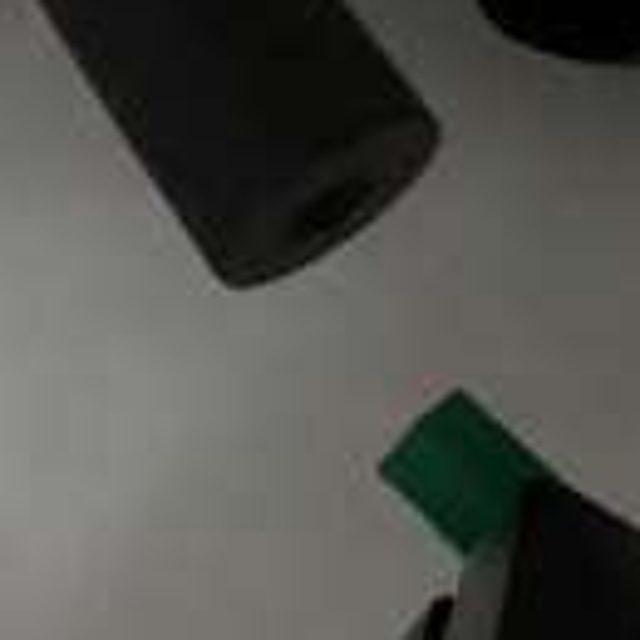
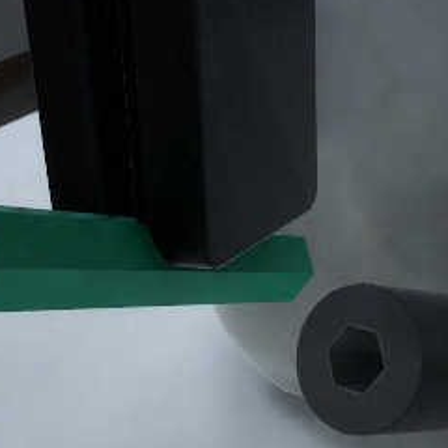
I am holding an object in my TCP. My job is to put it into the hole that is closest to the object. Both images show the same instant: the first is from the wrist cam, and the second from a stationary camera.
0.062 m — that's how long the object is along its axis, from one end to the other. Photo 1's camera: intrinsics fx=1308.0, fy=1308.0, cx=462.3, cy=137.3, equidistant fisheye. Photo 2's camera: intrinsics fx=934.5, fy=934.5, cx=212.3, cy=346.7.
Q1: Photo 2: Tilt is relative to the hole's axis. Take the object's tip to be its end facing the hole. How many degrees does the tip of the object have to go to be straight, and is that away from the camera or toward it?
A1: 10°, toward the camera
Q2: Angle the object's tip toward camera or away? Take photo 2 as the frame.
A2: toward
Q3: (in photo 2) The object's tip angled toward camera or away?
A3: away
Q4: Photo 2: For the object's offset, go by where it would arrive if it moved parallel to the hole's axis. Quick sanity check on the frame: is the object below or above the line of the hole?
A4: Above
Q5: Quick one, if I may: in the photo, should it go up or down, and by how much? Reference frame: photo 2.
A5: Down, 10.5 mm
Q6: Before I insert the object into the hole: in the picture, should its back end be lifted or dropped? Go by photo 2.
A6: Lifted
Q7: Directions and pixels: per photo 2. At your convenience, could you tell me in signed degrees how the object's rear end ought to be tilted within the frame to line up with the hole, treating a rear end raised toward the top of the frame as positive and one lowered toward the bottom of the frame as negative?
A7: +4°
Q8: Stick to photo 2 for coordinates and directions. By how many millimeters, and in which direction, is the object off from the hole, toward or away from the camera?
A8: 1.7 mm toward the camera
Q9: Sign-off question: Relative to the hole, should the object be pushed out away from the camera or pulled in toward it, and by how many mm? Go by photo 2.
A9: Out away from the camera, 1.7 mm
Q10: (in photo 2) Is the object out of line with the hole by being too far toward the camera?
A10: Yes
